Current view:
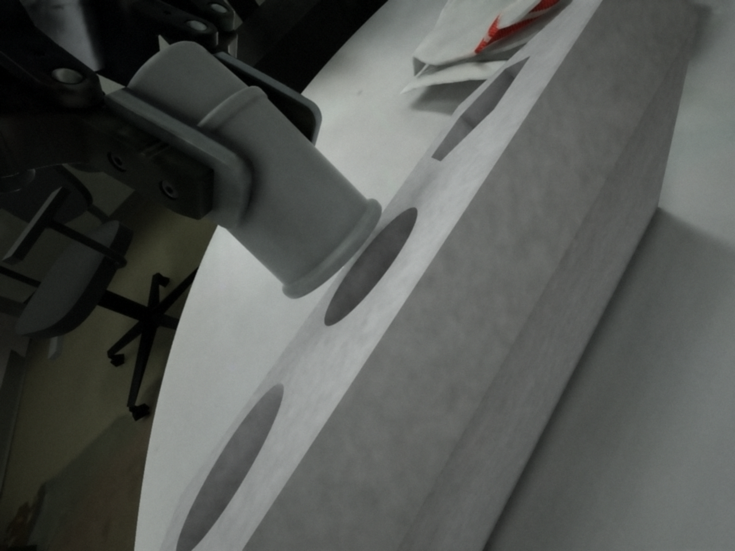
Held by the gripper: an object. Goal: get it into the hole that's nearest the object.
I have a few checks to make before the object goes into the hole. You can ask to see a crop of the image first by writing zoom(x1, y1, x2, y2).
zoom(180, 70, 560, 450)
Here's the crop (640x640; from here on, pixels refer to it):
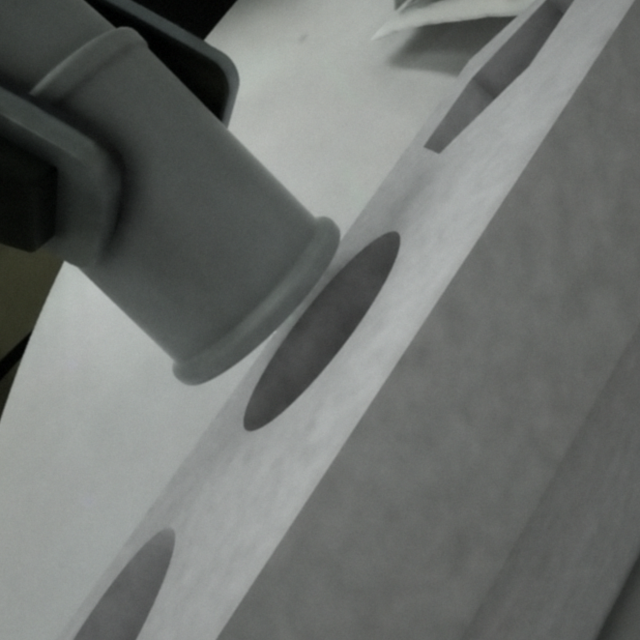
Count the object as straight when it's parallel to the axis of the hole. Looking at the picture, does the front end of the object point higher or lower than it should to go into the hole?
lower
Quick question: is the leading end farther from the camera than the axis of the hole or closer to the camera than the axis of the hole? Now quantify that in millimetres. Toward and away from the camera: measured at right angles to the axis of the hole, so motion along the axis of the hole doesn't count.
farther, 4.8 mm
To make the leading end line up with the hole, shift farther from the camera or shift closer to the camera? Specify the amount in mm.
closer, 4.8 mm
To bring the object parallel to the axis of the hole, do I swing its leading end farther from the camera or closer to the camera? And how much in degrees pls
closer, 8°
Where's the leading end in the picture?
(261, 305)
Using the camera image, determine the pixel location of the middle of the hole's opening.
(317, 328)
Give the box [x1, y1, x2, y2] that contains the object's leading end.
[185, 229, 345, 389]
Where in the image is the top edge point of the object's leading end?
(337, 229)
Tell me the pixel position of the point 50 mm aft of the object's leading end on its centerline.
(65, 110)
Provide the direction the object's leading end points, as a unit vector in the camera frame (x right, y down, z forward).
[0.66, 0.66, 0.36]
